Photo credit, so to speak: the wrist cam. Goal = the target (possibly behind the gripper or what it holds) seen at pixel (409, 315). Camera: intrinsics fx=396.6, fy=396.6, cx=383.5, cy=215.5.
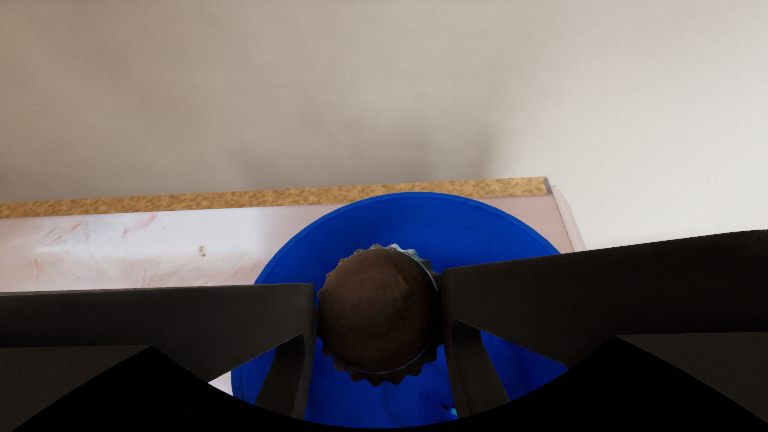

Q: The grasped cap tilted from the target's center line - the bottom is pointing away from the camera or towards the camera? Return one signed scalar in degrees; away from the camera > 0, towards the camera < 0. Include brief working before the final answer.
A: Bottom at (380, 310)
10 mm back along its center line: (371, 301)
If it were straight, that would be at (376, 286)
The difference has a component of 12.1 px towards the camera
At about 3.94 px/mm, that's 12.1 / 3.94 = 3.1 mm
Its upper end leans asin(3.1 / 10) = 18° that way, so its bottom points away from the camera
=> 18
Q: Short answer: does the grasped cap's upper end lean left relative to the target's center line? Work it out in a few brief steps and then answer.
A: Bottom at (380, 310)
10 mm back along its center line: (371, 301)
If it were straight, that would be at (376, 286)
The difference has a component of 6.4 px left
At about 4.59 px/mm, that's 6.4 / 4.59 = 1.4 mm
Its upper end leans asin(1.4 / 10) = 8° that way, so its bottom points right
=> Yes
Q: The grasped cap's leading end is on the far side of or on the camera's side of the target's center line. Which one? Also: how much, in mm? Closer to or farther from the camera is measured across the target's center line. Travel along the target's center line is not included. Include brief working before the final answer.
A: Bottom at (380, 310), target at (409, 315)
Gap along the axis ≈ 11.5 mm
Pushed straight in, it lands at (385, 332)
Its miss has a component of 13.7 px towards the camera
Scale that way ≈ 3.48 px/mm
Offset = 13.7 / 3.48 = 3.9 mm
=> Camera's side, 3.9 mm
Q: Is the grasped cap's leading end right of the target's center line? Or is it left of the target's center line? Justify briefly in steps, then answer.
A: Bottom at (380, 310), target at (409, 315)
Gap along the axis ≈ 11.5 mm
Pushed straight in, it lands at (385, 332)
Its miss has a component of 26.5 px left
Scale that way ≈ 3.8 px/mm
Offset = 26.5 / 3.8 = 7.0 mm
=> Left
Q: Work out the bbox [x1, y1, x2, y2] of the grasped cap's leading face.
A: [313, 243, 451, 386]
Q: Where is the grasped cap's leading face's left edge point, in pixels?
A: (313, 322)
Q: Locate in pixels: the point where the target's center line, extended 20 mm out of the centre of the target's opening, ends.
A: (405, 271)
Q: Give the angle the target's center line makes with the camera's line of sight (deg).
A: 29 degrees
